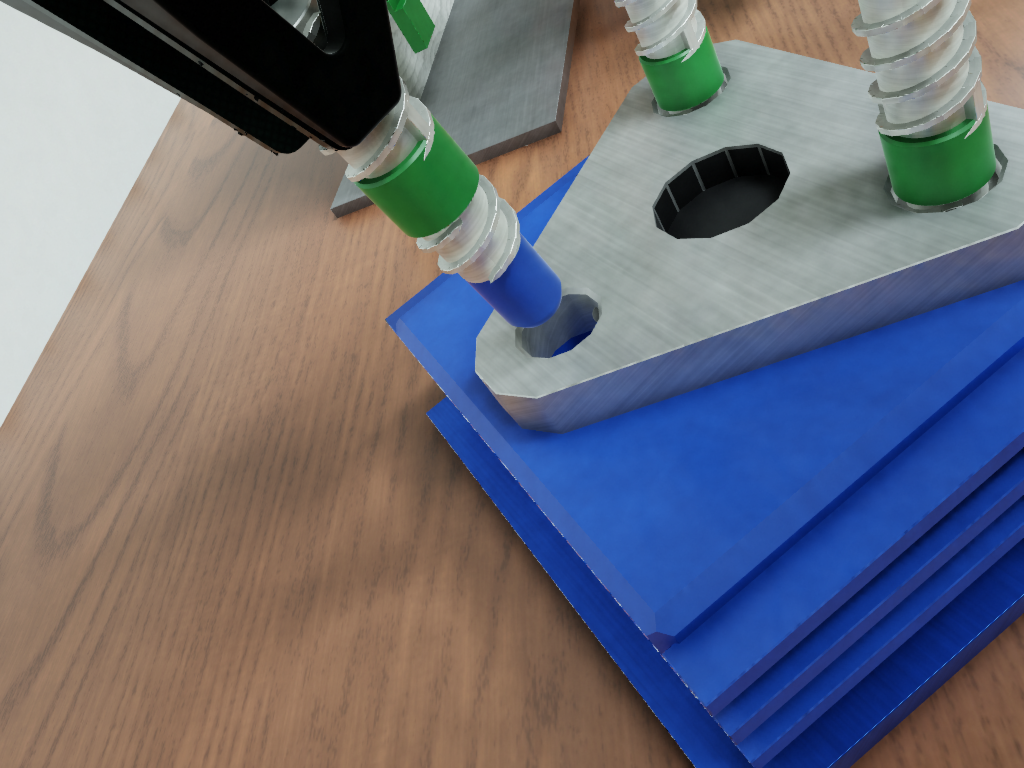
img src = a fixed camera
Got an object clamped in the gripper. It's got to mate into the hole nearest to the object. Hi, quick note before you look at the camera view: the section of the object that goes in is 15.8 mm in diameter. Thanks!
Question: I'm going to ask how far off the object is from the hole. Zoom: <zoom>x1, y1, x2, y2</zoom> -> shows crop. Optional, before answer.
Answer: <zoom>320, 10, 720, 410</zoom>
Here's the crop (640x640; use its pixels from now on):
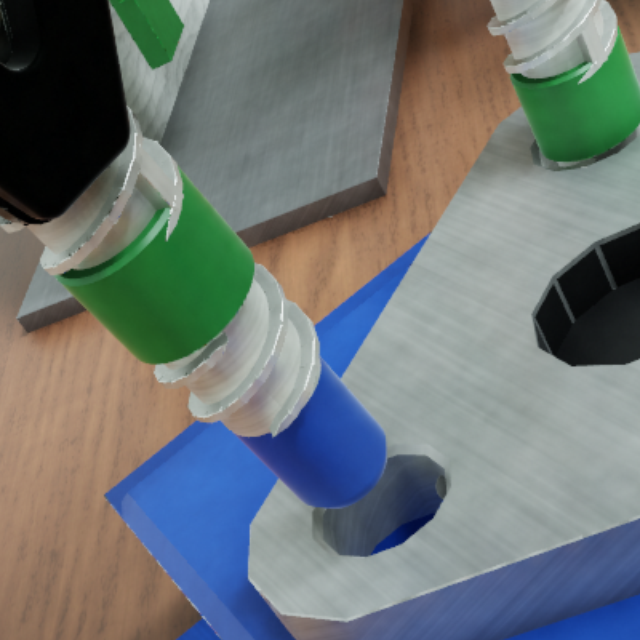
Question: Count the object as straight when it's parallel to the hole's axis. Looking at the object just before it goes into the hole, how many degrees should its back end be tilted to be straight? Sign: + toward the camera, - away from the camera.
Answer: -5°
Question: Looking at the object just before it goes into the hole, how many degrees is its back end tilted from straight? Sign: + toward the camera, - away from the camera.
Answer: +5°
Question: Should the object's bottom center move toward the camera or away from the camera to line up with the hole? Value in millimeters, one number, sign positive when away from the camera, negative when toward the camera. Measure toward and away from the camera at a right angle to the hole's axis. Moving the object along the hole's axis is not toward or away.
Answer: 3.9
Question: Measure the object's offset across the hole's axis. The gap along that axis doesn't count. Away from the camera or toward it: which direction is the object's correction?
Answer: Away from the camera.
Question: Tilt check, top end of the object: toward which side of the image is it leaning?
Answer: Left
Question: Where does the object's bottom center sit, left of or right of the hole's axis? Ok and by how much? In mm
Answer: Left, 1.6 mm
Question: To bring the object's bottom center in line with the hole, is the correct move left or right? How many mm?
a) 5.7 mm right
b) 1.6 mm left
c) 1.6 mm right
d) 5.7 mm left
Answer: c
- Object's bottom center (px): (349, 472)
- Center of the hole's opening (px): (379, 499)
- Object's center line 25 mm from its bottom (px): (252, 368)
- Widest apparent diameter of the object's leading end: 97 px
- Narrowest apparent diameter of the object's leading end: 63 px
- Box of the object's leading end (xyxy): [308, 432, 391, 513]
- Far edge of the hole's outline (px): (356, 463)
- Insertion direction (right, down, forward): [0.46, 0.63, 0.63]
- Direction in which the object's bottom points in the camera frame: [0.54, 0.50, 0.68]
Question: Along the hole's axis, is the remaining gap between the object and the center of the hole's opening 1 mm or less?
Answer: No
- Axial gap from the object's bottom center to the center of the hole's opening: 10.0 mm
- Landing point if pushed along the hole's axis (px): (379, 518)
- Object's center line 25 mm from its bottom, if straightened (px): (267, 346)
